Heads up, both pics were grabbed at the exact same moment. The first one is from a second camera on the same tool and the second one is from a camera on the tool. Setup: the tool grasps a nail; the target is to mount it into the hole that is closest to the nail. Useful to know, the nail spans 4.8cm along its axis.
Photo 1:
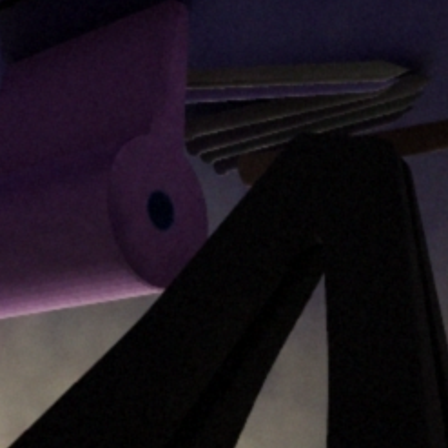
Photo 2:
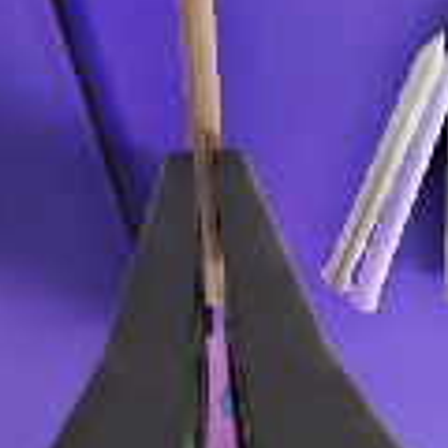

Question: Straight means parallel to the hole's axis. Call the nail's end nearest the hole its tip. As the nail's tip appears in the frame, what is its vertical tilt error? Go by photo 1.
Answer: Tip tilted up
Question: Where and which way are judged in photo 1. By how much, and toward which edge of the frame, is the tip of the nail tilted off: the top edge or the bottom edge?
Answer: 4° toward the top edge
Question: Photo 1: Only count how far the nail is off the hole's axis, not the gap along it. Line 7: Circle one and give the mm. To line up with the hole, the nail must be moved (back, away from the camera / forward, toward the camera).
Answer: Forward, toward the camera, 0.9 mm
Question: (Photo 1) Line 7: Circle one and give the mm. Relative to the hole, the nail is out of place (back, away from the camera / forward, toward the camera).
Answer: Back, away from the camera, 0.9 mm
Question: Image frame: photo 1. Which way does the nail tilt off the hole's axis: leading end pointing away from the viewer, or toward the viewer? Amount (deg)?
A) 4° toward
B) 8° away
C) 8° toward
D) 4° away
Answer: C
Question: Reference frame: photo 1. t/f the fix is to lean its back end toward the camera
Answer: true
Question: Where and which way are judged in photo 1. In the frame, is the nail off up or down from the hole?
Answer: up
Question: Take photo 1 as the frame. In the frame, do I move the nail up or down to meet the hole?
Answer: down
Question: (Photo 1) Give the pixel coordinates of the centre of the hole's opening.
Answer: (161, 210)
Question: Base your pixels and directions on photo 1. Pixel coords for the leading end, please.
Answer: (243, 170)
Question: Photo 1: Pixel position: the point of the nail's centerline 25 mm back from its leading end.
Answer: (413, 140)
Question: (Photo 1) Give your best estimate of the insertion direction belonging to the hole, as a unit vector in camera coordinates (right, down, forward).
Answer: [-0.81, 0.24, 0.54]
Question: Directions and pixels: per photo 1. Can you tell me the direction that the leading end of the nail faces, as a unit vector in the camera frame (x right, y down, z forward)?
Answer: [-0.88, 0.19, 0.43]
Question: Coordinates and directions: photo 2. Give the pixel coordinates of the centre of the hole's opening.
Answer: (245, 398)
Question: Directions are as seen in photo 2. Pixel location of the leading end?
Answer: (215, 291)
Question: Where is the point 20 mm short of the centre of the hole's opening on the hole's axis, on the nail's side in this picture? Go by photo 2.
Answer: (214, 284)
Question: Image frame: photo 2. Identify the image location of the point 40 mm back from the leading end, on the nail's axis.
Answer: (195, 12)
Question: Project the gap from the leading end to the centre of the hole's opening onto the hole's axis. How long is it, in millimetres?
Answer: 15.8 mm
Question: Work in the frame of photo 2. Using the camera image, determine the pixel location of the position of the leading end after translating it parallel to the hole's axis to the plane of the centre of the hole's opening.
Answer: (239, 380)
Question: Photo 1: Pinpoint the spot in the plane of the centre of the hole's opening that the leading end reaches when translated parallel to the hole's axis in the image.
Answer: (160, 191)
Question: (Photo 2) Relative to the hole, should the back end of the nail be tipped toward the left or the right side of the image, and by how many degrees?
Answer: Toward the left side, 9 degrees
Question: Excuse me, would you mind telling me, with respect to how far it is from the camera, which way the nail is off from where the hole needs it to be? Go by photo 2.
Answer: Too far from the camera
